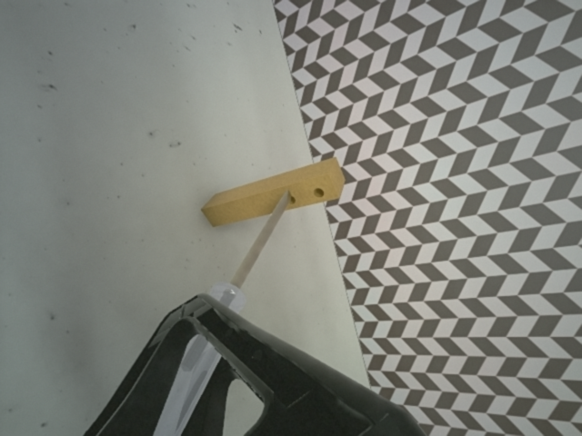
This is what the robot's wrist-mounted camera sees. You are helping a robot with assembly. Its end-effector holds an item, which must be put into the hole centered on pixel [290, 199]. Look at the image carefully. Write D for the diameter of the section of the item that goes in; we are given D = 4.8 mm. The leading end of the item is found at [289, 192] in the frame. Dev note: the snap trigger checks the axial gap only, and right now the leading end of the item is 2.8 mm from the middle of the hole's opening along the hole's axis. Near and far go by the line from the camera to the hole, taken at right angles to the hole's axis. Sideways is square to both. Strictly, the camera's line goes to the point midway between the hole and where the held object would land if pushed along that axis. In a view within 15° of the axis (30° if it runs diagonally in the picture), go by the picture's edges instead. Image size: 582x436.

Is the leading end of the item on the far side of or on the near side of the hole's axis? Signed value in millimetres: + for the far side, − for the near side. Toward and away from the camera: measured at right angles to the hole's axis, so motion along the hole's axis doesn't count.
-6.1
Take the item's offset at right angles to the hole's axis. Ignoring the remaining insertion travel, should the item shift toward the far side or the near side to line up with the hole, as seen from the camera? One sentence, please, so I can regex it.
It should shift toward the far side.
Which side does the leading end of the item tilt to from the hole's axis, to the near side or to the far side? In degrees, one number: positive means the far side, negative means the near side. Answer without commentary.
0
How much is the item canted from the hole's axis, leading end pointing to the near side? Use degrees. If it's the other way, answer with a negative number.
0
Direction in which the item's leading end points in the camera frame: [0.31, -0.59, 0.75]
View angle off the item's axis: 37°
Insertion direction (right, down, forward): [0.30, -0.59, 0.75]
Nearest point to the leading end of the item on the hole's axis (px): [289, 202]
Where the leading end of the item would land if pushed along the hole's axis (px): [291, 190]
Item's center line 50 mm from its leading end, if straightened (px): [253, 254]
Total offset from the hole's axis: 6.6 mm
